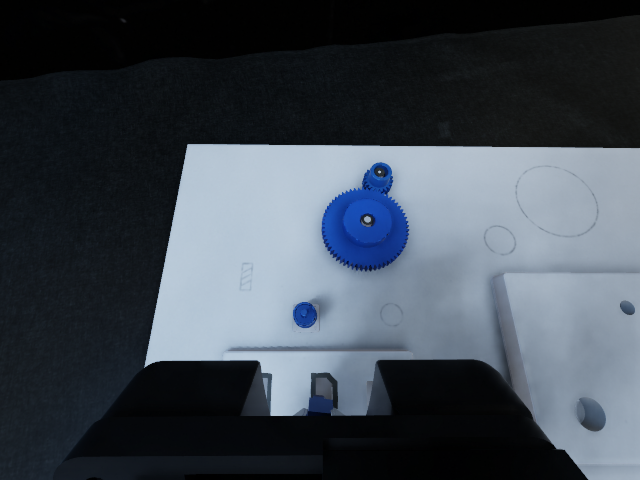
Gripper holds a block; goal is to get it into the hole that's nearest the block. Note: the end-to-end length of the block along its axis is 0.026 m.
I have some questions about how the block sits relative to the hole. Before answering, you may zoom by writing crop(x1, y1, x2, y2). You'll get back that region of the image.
crop(270, 350, 390, 470)
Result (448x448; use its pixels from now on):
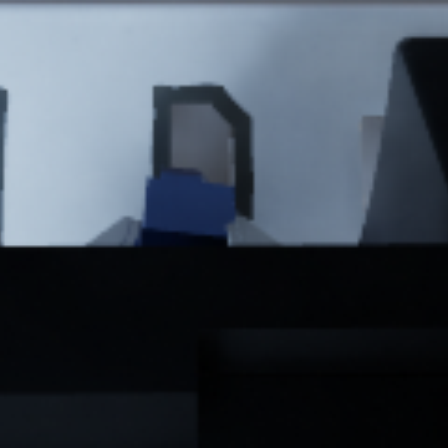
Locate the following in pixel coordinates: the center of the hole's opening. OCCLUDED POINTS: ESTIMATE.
(202, 169)
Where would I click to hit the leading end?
(182, 228)
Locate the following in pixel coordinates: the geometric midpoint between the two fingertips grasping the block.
(178, 247)
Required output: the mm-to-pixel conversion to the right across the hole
6.4
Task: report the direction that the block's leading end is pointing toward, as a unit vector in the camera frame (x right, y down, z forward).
[0.00, 0.14, 0.99]
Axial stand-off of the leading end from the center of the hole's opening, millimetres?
Can't tell exactly when looking along the axis: probably 0 to 16 mm. A look from the side would help.
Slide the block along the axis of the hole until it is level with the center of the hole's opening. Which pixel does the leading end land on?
(181, 215)
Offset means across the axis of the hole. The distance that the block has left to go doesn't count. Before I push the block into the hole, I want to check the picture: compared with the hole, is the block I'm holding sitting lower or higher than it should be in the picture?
lower
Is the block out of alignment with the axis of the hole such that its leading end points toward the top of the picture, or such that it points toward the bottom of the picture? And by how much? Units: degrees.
Hard to tell from this view: probably between 34° up and 6° up. A closer look or another angle would help.
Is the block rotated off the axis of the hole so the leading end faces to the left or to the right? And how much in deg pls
Can't tell exactly from this view: probably between 24° left and 8° right. A closer look or another angle would help.
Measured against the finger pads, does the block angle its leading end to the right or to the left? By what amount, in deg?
Can't tell exactly from this view: somewhere between 17° left and 13° right. I'd look again from closer, or from another side.
